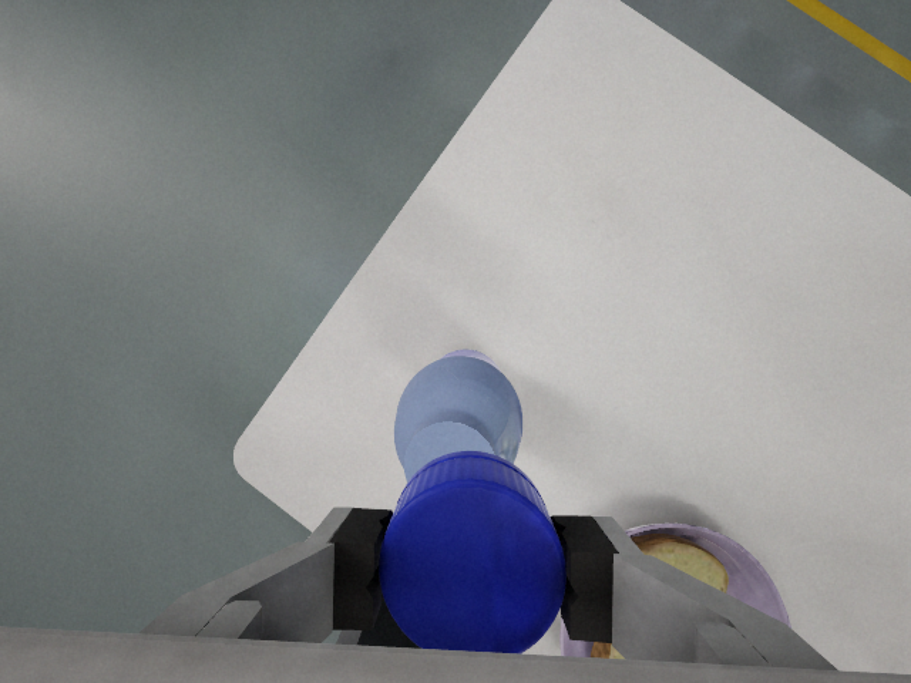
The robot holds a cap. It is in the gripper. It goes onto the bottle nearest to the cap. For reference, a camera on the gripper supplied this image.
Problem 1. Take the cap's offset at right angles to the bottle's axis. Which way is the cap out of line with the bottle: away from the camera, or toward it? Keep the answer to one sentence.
It is out of line away from the camera.
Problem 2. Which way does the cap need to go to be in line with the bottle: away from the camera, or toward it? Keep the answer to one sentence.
It needs to go toward the camera.
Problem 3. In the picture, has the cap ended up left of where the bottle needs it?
No
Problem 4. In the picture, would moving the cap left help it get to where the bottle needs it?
Yes
